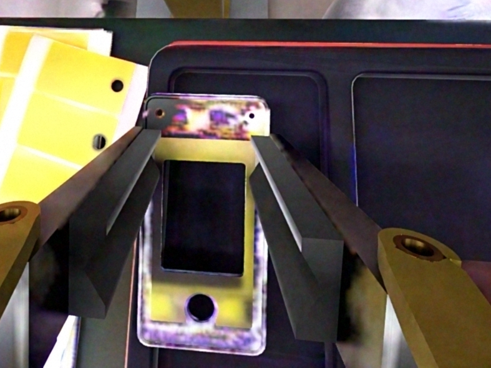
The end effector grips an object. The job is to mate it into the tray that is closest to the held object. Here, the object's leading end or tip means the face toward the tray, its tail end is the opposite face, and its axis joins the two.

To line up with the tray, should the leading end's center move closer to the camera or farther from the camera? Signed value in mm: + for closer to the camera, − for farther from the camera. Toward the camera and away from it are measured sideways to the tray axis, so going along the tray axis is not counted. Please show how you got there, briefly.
Leading end at [203, 215], tray at [242, 231]
Gap along the axis ≈ 10.6 mm
Pushed straight in, it lands at [205, 208]
Its miss has a component of 17.2 px closer to the camera
Scale that way ≈ 2.32 px/mm
Offset = 17.2 / 2.32 = 7.4 mm
So: -7.4
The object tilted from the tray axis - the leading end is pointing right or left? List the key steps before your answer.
Leading end at [203, 215]
10 mm back along its center line: [202, 227]
If it were straight, that would be at [201, 222]
The difference has a component of 2.0 px right
At about 2.51 px/mm, that's 2.0 / 2.51 = 0.8 mm
Its tail end leans asin(0.8 / 10) = 5° that way, so its leading end points left
So: left
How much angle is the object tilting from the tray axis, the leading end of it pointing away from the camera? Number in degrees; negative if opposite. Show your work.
If it were straight, the object would be seen about 16° from end-on
It's seen about 25° from end-on
Its tail end leans 25 - 16 = 9° farther from the camera, so its leading end points closer to the camera
So: -9
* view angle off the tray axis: 18°
